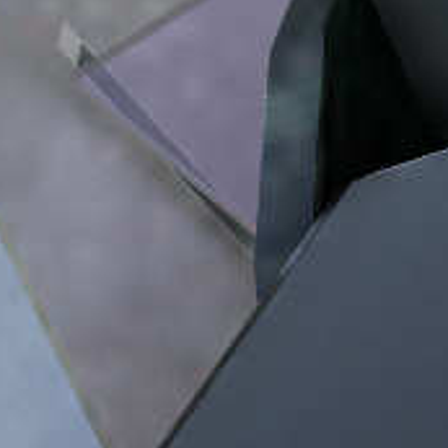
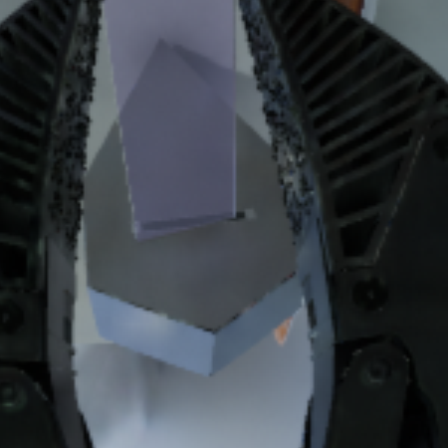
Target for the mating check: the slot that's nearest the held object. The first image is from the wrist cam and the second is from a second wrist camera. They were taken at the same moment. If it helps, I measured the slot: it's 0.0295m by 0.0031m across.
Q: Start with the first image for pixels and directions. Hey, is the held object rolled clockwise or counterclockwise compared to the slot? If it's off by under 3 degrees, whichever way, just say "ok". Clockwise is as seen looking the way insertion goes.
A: Counterclockwise

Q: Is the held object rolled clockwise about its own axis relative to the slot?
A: No

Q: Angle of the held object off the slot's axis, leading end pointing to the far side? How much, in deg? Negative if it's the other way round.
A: -4

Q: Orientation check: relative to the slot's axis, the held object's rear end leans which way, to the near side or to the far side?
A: Far side

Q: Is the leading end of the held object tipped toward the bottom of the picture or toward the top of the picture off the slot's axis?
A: Down

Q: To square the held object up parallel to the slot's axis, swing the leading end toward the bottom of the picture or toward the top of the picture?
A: Up

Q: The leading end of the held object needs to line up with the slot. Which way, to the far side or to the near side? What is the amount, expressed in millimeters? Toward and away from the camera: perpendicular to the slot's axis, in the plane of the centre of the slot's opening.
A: Far side, 4.3 mm

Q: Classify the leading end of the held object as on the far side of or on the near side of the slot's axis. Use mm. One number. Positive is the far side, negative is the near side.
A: -4.3
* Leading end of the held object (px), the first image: [168, 158]
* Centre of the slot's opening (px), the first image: [173, 155]
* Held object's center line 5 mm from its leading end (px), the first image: [211, 132]
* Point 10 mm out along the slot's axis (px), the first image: [259, 113]
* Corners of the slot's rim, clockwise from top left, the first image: [81, 42], [262, 239], [259, 263], [76, 64]
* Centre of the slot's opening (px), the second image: [193, 221]
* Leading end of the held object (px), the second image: [186, 229]
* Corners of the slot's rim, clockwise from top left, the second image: [140, 222], [244, 210], [246, 219], [141, 231]
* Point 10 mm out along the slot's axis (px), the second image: [194, 202]
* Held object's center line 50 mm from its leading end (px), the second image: [177, 103]
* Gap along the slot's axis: 1.8 mm
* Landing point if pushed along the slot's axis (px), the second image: [186, 232]
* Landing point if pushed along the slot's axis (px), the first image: [153, 165]
